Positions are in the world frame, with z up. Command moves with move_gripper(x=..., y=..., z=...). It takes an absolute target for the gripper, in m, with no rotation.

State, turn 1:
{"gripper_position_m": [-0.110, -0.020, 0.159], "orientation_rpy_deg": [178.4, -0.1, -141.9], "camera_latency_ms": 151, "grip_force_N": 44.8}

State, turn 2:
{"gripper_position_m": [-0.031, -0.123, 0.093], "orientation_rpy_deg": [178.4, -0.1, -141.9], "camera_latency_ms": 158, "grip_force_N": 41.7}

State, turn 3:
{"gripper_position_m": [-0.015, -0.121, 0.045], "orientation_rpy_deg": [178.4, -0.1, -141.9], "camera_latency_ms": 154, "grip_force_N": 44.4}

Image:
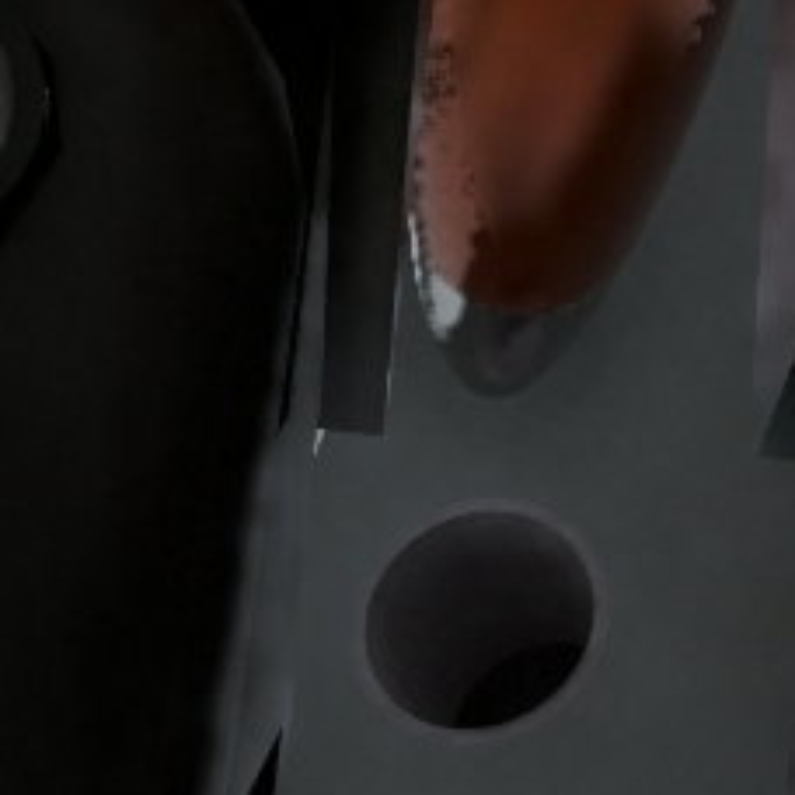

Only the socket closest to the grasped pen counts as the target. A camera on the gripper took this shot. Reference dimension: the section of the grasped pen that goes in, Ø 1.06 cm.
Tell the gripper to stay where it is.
move_gripper(x=-0.015, y=-0.121, z=0.045)
